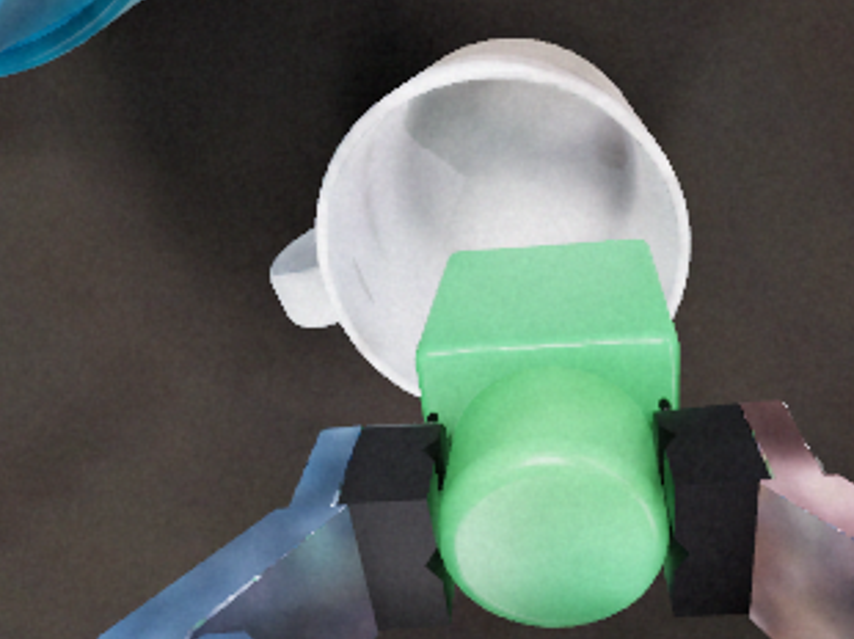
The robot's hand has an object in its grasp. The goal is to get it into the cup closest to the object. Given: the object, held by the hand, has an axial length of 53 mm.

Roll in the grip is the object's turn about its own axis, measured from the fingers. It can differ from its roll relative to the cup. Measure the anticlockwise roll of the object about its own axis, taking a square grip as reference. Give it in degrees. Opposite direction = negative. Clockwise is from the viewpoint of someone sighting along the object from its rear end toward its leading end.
0
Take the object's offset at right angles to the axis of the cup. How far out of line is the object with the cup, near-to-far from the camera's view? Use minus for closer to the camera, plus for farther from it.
+8.1 mm
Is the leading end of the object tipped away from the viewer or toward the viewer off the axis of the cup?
Away
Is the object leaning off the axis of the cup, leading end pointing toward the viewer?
No
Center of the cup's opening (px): [498, 262]
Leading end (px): [553, 333]
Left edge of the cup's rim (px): [321, 246]
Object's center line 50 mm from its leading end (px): [551, 533]
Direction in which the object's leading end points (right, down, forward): [0.05, -0.46, 0.88]
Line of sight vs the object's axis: 26°
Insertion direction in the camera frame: [0.06, -0.53, 0.84]
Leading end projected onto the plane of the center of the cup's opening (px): [554, 309]
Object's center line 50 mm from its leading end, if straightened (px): [547, 559]
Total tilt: 5°
